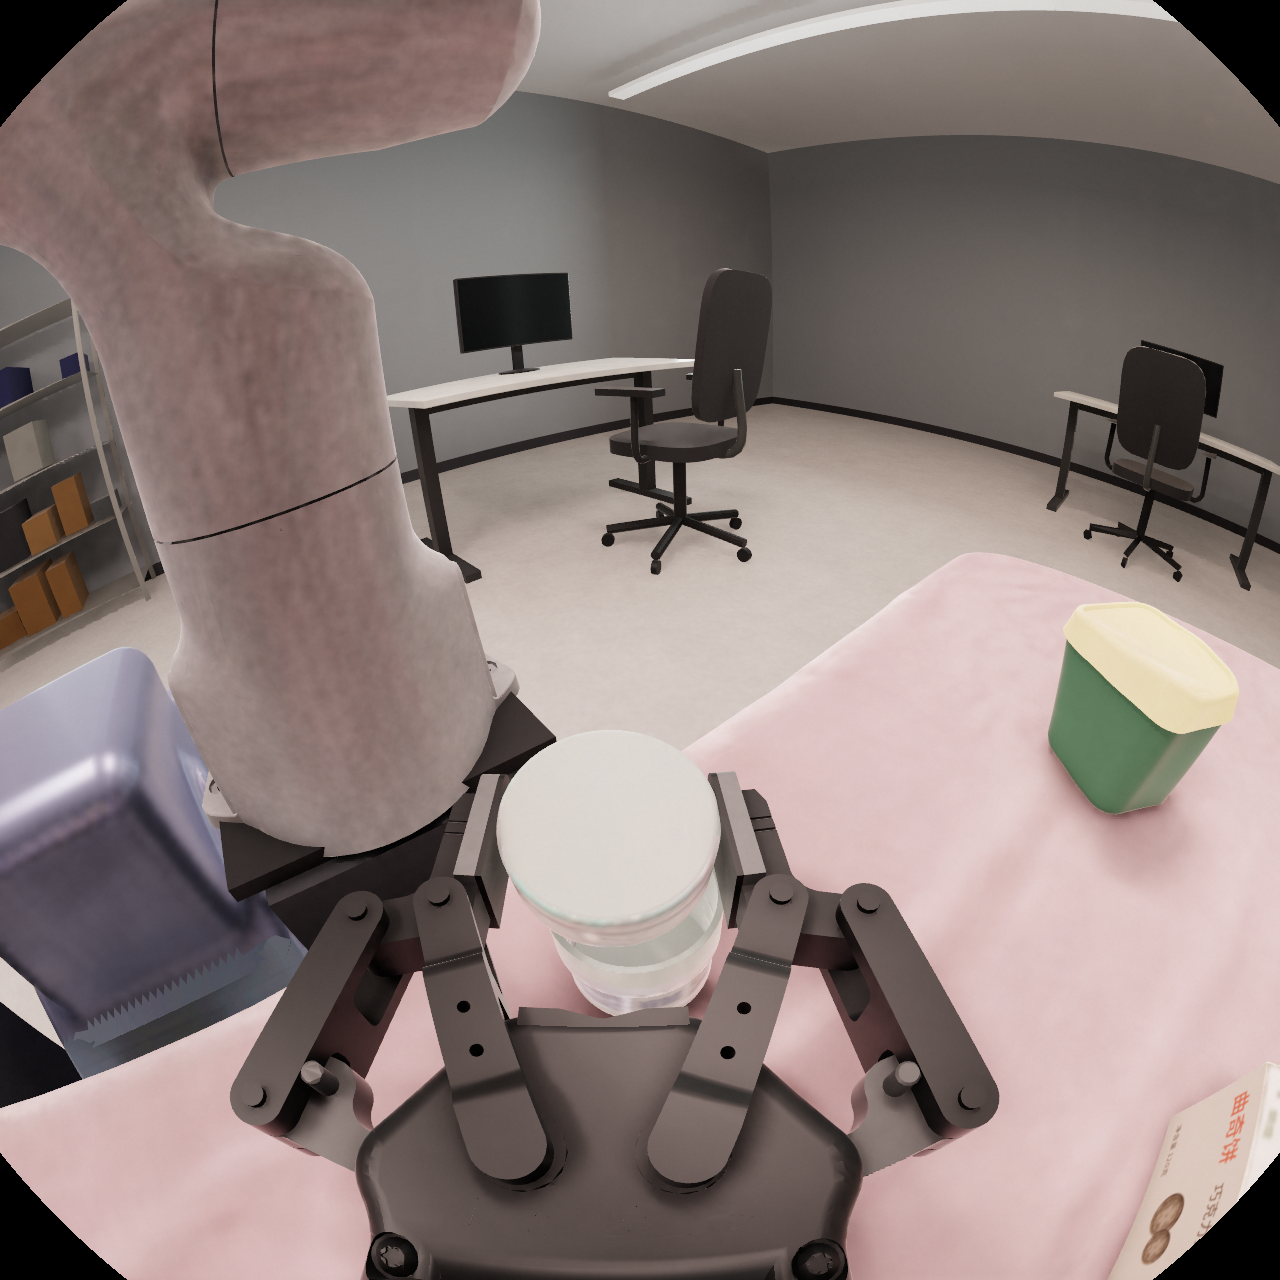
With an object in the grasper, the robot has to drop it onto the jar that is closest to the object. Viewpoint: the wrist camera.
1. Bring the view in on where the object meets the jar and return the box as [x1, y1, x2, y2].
[310, 720, 730, 1140]
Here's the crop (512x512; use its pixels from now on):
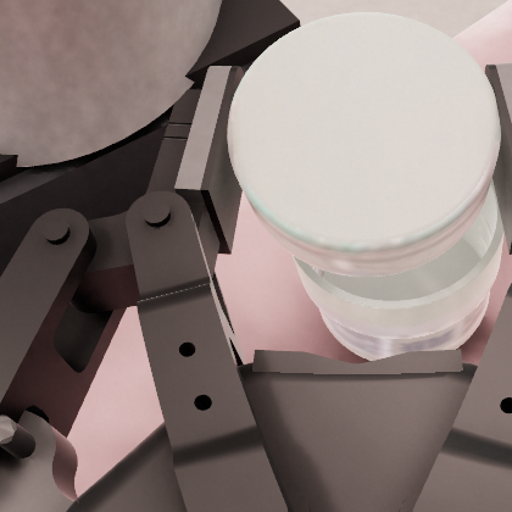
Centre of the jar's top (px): (394, 210)
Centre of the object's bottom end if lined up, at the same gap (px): (391, 181)
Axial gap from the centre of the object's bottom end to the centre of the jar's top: 12 mm
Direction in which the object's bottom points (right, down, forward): [0.00, 0.72, 0.69]
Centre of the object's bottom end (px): (367, 159)
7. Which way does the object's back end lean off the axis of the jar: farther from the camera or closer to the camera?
Closer
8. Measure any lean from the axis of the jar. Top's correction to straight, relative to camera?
12.2° away from the camera.
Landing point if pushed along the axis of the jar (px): (371, 188)
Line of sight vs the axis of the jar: 32.9 deg
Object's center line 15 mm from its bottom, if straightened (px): (361, 117)
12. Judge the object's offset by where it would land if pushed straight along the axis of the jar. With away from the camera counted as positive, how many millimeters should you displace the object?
-7 mm
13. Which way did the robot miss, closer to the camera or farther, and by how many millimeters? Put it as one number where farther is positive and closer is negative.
+7 mm
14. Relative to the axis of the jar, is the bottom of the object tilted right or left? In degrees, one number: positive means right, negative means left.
-1.1
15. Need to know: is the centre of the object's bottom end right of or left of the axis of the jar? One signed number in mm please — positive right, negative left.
-5
